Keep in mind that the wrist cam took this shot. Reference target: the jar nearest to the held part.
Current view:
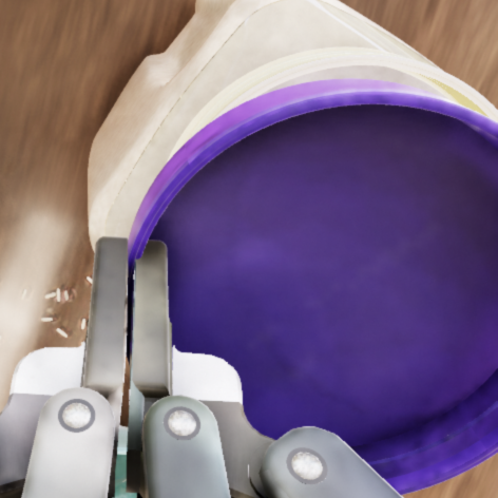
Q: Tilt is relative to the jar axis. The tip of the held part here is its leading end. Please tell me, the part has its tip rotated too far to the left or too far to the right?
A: Too far to the right.
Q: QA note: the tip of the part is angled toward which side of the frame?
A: Right
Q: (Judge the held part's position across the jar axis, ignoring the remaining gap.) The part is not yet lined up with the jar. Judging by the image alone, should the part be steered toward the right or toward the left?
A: Toward the right
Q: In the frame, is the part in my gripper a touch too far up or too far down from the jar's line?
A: down
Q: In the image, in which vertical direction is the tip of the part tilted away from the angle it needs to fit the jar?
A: Up
